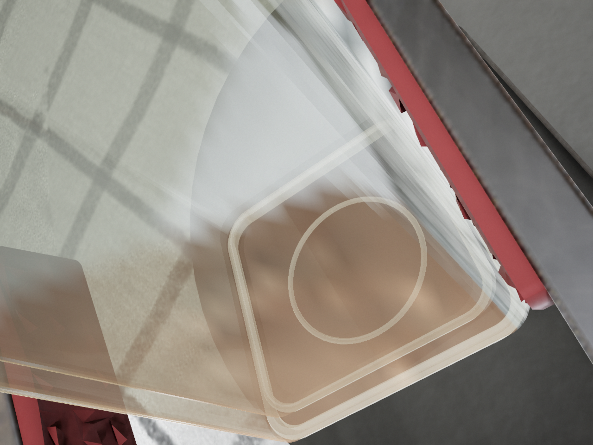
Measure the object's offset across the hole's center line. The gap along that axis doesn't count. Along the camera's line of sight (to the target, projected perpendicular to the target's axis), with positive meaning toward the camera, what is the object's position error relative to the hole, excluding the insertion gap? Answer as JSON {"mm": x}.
{"mm": -4}

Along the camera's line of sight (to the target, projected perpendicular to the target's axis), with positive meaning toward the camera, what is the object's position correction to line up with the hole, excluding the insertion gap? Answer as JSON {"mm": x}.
{"mm": 4}

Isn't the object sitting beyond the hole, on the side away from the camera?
Yes

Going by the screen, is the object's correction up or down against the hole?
The correction is up on the screen.

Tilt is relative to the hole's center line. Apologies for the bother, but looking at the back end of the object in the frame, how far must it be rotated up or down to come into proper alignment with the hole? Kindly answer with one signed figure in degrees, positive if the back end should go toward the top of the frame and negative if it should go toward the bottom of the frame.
-14.6°

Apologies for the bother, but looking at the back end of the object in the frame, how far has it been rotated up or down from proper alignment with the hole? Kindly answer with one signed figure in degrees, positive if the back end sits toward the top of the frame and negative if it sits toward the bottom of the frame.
+14.6°

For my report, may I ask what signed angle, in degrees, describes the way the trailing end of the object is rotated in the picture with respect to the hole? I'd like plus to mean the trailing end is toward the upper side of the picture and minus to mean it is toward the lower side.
+14.6°

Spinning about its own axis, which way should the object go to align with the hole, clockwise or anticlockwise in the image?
It should go anticlockwise.

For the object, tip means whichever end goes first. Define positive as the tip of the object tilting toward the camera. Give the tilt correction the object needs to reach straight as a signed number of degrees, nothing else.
-9.8

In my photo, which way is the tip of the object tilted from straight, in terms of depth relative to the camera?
Toward the camera
